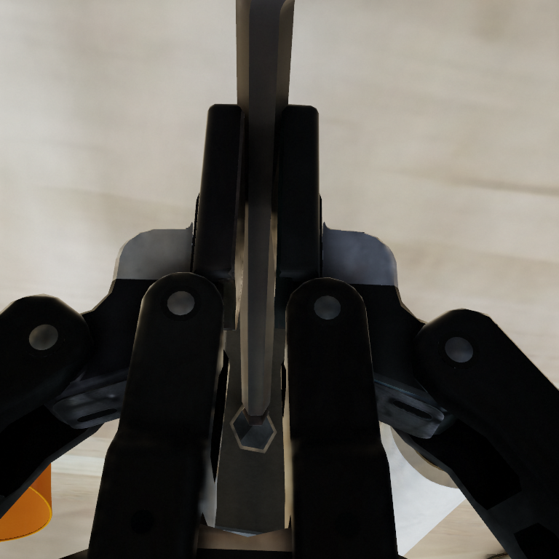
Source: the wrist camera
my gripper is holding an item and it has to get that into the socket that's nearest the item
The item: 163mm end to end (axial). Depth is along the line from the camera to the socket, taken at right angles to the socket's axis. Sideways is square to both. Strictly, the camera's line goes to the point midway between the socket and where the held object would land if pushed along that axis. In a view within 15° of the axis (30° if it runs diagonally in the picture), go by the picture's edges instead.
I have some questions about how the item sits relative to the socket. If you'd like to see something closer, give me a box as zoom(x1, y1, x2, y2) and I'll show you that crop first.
zoom(180, 370, 320, 510)
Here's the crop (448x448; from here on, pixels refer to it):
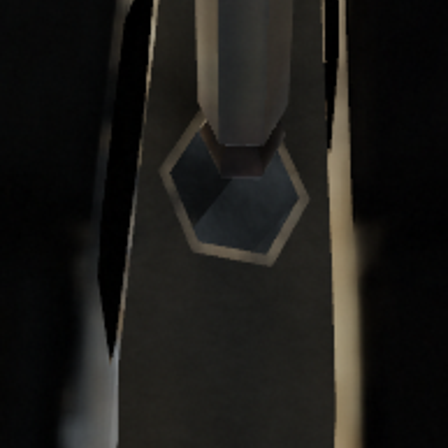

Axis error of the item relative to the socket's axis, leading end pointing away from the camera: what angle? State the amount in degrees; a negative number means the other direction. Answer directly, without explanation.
13

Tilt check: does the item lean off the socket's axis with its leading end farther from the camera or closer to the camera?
farther

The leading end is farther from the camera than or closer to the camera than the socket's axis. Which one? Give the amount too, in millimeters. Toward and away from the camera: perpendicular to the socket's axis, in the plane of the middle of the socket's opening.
farther, 3.1 mm

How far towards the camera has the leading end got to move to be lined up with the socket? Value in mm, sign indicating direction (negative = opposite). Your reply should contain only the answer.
3.1

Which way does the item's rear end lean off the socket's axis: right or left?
left

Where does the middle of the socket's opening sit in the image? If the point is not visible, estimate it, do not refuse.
x=235, y=186

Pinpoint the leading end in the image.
x=242, y=150

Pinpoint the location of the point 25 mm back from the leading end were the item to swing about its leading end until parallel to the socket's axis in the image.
x=332, y=36

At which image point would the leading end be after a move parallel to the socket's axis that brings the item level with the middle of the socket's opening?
x=238, y=155
